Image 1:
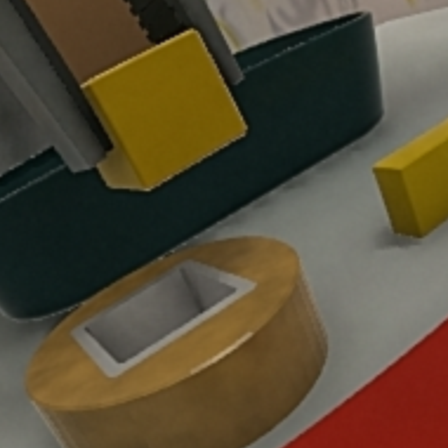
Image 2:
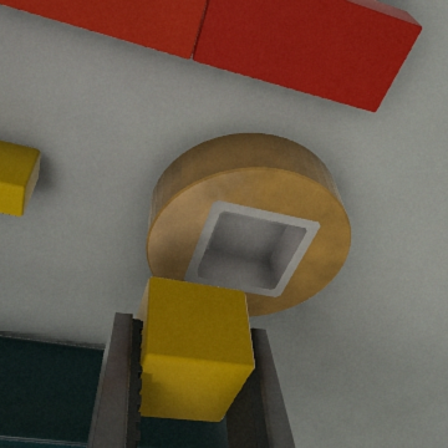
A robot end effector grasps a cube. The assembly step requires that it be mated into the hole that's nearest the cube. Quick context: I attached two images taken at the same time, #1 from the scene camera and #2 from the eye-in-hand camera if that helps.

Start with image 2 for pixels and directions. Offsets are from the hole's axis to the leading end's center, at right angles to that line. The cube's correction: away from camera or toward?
Away from the camera.
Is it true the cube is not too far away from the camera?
Yes
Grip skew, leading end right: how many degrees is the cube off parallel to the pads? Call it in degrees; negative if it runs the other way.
2
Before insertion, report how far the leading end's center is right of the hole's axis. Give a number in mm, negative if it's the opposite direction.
-22
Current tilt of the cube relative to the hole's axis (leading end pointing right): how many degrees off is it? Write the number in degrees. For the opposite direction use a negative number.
-1
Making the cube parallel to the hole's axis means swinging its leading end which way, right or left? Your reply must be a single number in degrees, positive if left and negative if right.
-1
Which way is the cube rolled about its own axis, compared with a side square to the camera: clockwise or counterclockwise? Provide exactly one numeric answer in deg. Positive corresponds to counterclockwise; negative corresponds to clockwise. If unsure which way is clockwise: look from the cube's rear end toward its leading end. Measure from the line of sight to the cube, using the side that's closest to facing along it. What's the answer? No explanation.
-16
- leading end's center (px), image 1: (175, 162)
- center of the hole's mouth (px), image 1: (155, 310)
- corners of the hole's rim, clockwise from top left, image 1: (83, 328), (182, 267), (239, 289), (120, 365)
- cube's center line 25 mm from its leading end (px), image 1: (126, 70)
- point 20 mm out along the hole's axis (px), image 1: (117, 238)
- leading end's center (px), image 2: (185, 313)
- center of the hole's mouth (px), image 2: (249, 253)
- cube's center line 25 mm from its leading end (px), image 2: (187, 387)
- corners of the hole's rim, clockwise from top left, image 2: (221, 210), (308, 228), (274, 290), (194, 276)
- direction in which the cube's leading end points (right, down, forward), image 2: [-0.09, -0.66, 0.74]
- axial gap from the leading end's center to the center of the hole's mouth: 28 mm
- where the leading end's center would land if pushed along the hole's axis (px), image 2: (186, 249)
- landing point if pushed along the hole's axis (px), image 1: (222, 261)
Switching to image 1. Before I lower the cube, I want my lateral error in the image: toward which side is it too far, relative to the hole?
The right.
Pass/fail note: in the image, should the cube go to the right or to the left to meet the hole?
To the left
